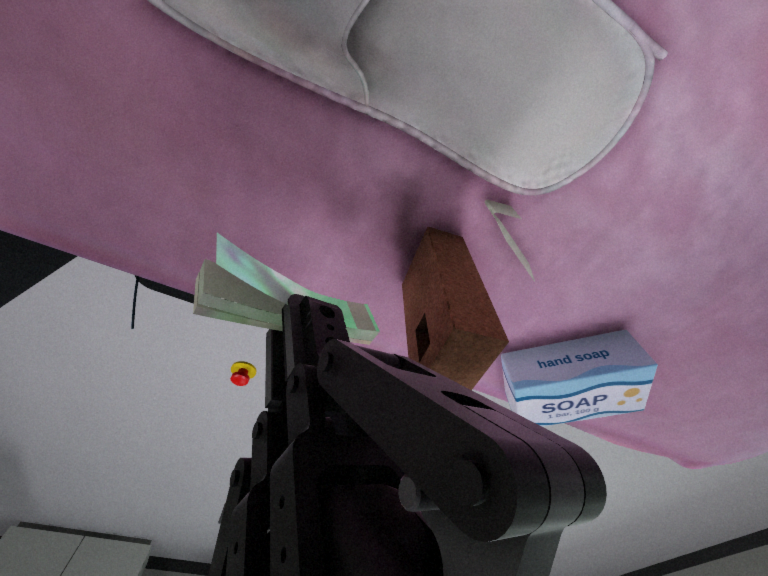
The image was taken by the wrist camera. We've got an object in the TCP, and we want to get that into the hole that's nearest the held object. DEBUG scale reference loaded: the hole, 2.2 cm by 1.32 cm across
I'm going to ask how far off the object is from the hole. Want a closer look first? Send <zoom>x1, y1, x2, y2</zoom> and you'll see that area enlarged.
<zoom>220, 170, 480, 430</zoom>
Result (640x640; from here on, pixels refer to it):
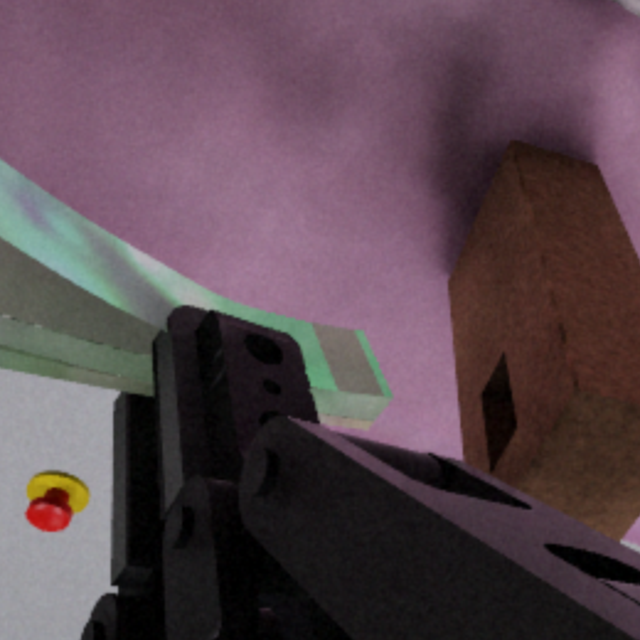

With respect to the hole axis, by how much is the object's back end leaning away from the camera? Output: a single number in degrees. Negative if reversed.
-27

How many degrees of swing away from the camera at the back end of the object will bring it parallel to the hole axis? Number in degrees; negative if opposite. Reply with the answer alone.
27

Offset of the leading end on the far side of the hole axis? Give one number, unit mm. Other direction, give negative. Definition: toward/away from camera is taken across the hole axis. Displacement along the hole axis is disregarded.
7.4

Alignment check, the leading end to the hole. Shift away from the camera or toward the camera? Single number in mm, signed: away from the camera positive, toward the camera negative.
-7.4

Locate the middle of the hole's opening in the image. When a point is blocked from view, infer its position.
[497, 410]

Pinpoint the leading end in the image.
[364, 379]

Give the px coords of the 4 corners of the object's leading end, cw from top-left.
[363, 330], [394, 397], [366, 430], [338, 362]

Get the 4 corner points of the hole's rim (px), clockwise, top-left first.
[504, 350], [517, 427], [490, 474], [480, 395]

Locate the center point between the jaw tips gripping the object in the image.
[205, 393]

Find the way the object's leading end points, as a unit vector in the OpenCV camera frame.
[0.75, 0.25, 0.61]

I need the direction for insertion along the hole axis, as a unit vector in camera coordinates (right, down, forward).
[0.95, 0.25, 0.19]

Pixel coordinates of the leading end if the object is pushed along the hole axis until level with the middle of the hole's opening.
[486, 408]

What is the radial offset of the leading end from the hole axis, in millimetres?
7.4 mm
